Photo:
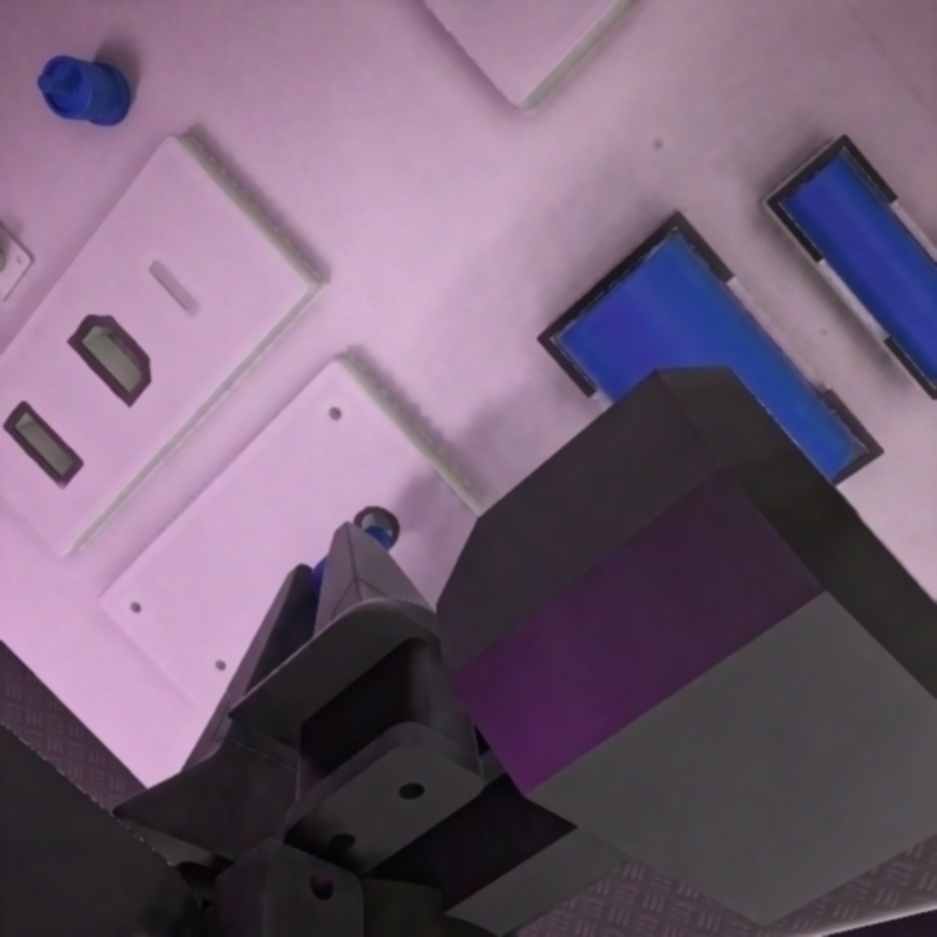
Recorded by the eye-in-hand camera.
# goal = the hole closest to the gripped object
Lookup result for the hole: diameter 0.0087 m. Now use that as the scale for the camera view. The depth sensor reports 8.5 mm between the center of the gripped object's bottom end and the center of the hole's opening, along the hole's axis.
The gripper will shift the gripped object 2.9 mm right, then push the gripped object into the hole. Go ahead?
Not yet. That move goes the wrong way. Shift the gripped object 2.9 mm left. Then slide it straight in.

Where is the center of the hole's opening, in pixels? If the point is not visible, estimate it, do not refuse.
(376, 528)

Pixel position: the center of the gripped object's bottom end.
(375, 540)

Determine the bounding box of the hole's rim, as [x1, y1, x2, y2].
[360, 513, 392, 544]

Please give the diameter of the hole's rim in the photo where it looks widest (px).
34 px

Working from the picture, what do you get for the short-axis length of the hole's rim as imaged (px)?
30 px

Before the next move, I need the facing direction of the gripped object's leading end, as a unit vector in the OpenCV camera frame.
[0.21, -0.27, 0.94]

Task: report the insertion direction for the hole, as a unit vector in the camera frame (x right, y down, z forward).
[0.22, -0.30, 0.93]

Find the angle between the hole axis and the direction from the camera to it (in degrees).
29.2°

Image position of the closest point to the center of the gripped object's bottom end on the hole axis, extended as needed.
(365, 541)

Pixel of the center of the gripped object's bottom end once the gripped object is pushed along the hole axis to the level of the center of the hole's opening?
(386, 528)

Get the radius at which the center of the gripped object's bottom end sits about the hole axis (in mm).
2.9 mm
